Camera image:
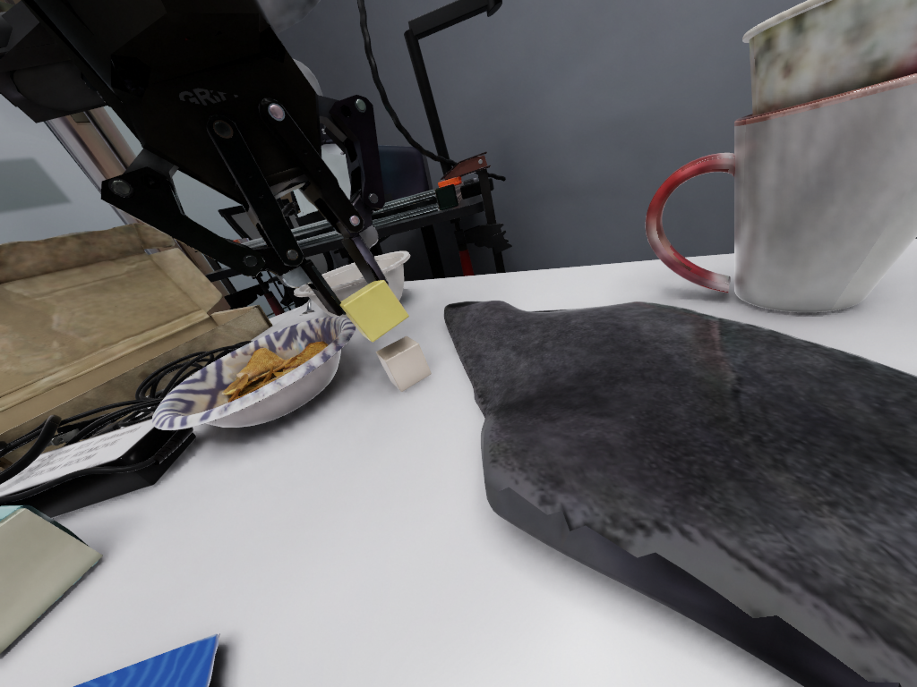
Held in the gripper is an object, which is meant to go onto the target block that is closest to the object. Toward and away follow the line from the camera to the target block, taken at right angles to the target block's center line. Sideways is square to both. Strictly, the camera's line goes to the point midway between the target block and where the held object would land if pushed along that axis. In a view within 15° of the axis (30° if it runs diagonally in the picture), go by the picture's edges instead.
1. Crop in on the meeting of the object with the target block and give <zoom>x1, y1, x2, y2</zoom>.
<zoom>320, 280, 440, 400</zoom>
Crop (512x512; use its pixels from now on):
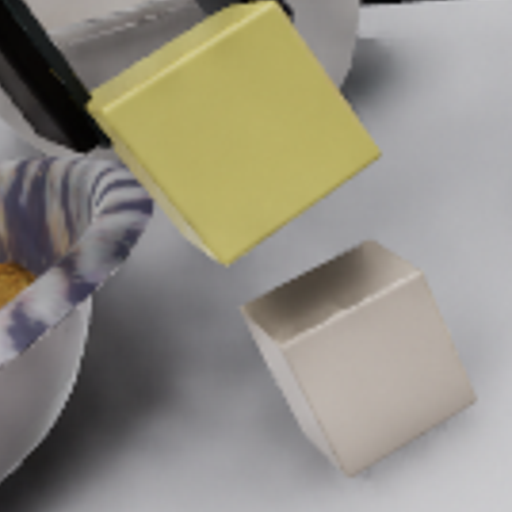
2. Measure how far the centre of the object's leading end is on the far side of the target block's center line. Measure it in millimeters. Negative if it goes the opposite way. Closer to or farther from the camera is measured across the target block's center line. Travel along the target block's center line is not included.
-2.2
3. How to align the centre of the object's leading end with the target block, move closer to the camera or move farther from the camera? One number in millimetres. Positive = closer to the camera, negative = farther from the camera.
-2.2
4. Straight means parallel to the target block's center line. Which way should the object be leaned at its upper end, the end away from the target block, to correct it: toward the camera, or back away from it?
Toward the camera
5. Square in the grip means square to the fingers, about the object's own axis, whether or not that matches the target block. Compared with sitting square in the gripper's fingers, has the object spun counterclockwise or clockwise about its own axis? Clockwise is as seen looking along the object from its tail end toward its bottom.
clockwise
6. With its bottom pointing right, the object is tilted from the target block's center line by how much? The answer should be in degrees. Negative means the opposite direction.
+11
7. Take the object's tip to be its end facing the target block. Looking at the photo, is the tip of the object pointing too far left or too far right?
It's pointing too far right.
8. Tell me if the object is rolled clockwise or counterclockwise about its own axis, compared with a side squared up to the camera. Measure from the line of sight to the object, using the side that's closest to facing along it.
counterclockwise
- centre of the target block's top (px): (328, 287)
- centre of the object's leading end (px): (282, 200)
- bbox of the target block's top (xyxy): [235, 235, 424, 346]
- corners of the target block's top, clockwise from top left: (235, 306), (371, 235), (424, 267), (279, 346)
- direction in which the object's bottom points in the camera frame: [0.46, 0.79, 0.41]
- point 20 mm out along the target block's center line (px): (283, 183)
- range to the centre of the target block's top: 20.8 cm
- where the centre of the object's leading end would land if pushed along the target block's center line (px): (323, 295)
